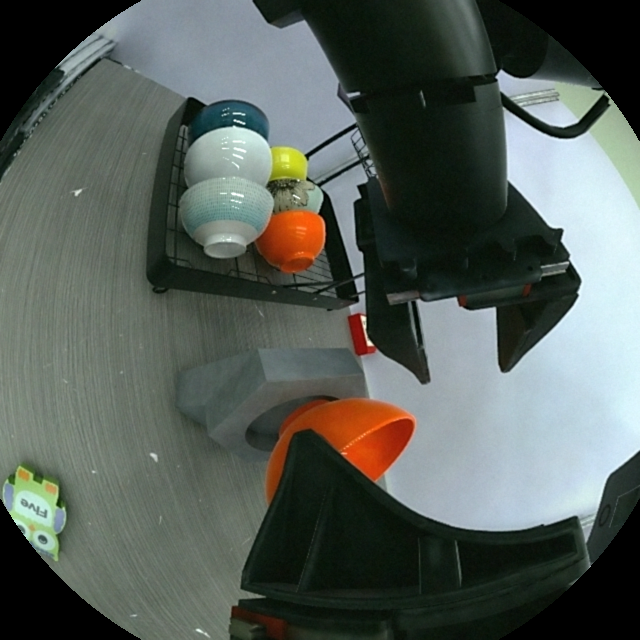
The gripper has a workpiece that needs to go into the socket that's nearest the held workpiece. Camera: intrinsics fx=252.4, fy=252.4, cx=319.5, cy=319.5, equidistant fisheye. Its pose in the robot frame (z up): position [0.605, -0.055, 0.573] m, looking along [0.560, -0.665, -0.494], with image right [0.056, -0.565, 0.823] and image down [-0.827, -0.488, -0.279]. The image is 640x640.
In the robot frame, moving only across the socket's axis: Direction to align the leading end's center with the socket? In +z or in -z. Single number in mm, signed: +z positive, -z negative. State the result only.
-13
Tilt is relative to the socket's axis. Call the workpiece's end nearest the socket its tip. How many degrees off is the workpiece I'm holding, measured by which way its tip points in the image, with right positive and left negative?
-13.1°
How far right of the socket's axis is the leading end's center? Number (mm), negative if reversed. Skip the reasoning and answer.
8
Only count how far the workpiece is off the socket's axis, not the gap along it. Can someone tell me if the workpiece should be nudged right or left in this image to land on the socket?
It should be nudged left.
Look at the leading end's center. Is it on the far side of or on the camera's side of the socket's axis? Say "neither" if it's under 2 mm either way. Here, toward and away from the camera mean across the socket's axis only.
camera's side
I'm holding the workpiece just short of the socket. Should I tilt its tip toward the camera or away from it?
Toward the camera.
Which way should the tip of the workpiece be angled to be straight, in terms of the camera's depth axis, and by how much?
Toward the camera, 4.9°
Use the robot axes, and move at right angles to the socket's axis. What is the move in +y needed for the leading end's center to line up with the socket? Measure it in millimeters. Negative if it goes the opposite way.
-8
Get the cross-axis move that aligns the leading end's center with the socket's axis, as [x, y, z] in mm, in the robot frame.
[-7.1, -8.0, -12.7]
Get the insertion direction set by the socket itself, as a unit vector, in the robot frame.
[0.87, 0.00, -0.49]
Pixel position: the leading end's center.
(307, 423)
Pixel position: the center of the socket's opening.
(297, 427)
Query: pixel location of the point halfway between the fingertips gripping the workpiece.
(320, 434)
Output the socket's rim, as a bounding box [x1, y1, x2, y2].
[245, 395, 346, 451]
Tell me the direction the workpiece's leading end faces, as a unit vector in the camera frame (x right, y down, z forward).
[-0.54, -0.44, 0.72]
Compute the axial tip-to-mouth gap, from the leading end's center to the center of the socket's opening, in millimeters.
6 mm
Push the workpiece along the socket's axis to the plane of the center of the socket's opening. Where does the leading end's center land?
(304, 416)
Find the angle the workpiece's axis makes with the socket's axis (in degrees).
13.9 deg
